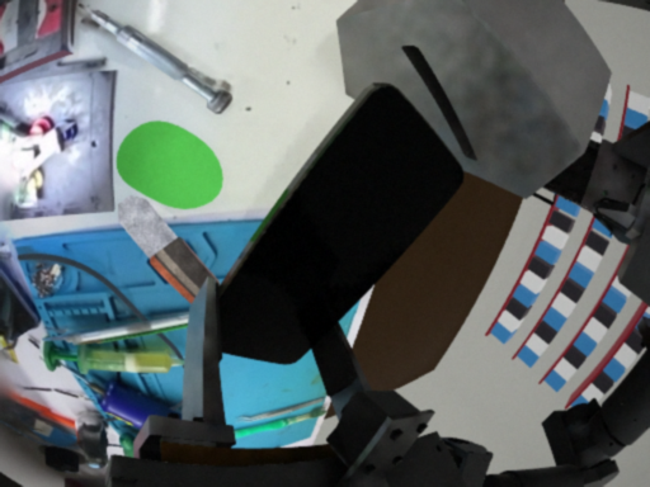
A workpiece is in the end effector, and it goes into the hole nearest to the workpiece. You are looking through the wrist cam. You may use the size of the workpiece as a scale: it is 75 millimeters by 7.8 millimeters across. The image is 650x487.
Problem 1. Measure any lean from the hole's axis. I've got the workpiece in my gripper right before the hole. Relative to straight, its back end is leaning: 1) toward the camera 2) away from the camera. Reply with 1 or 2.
2

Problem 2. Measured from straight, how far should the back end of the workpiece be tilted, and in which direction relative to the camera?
10°, toward the camera

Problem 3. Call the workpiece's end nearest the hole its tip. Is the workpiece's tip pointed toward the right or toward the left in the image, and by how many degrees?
Toward the right, 2°
